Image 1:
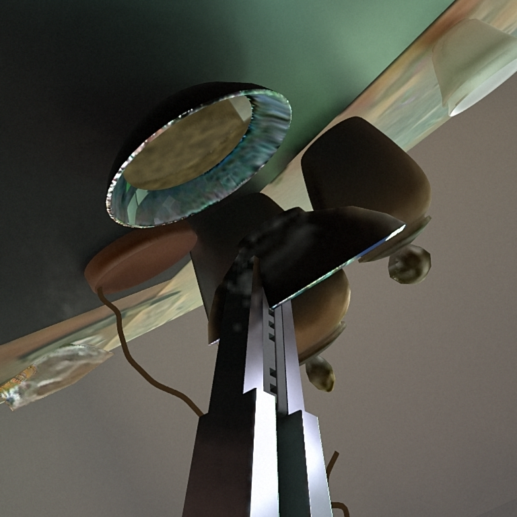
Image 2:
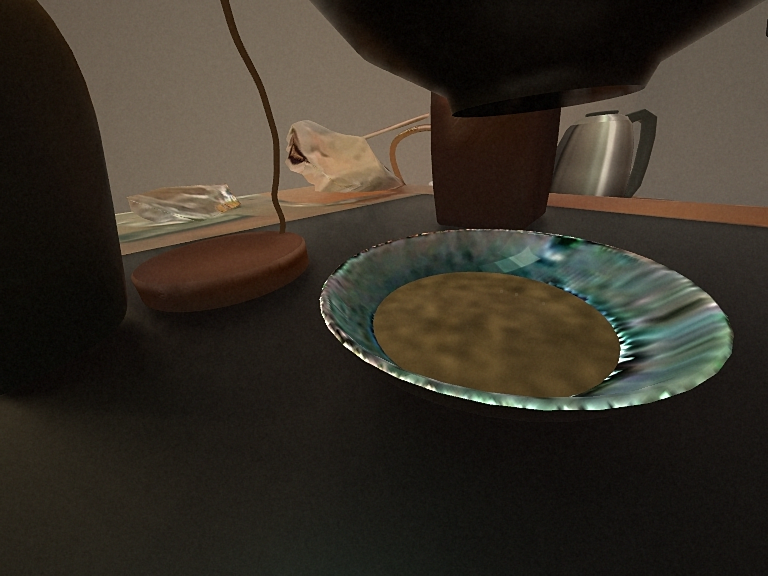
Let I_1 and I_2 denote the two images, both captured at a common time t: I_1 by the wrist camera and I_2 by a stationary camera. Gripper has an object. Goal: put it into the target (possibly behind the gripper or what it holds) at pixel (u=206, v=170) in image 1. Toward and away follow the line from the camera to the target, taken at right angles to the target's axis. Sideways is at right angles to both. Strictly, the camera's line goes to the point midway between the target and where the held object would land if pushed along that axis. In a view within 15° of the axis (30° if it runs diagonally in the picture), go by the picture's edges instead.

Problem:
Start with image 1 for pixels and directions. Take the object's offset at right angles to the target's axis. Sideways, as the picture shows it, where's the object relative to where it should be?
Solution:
Too far right
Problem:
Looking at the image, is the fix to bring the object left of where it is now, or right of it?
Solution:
The fix is to bring it left.
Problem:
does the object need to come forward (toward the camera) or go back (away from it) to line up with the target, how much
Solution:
back, 3.5 mm
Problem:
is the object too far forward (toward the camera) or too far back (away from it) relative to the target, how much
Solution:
too far forward, 3.5 mm
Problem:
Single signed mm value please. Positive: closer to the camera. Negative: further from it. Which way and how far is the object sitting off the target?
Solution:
3.5
